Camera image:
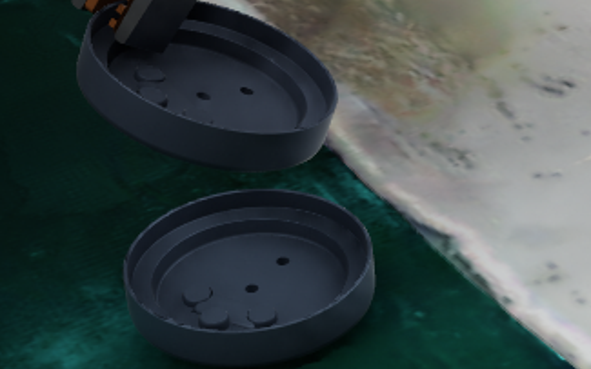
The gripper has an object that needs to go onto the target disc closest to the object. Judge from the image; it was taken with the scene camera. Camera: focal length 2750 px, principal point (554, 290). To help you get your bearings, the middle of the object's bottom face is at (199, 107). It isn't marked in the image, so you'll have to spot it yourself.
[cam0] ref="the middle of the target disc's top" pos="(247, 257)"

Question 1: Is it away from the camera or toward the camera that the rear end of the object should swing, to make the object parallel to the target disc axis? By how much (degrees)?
toward, 1°
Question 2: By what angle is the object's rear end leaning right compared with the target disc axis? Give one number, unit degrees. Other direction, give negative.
22
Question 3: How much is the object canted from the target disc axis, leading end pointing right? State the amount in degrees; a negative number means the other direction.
-22
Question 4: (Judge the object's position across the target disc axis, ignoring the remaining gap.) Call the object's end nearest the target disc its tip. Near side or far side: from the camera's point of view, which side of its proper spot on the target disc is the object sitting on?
Far side
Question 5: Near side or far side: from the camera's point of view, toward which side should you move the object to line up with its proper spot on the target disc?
Near side
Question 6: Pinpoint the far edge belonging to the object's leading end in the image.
(191, 46)
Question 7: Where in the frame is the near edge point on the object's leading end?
(208, 172)
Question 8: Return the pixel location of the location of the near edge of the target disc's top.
(257, 331)
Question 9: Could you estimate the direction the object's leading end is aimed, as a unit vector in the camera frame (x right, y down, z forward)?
[-0.32, 0.81, 0.49]
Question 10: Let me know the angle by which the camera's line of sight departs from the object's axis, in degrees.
62°
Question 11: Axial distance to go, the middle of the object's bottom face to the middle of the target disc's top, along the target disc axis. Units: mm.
42.3 mm
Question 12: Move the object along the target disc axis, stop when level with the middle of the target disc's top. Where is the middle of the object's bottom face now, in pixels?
(218, 246)
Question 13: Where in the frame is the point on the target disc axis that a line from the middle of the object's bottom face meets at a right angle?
(230, 118)
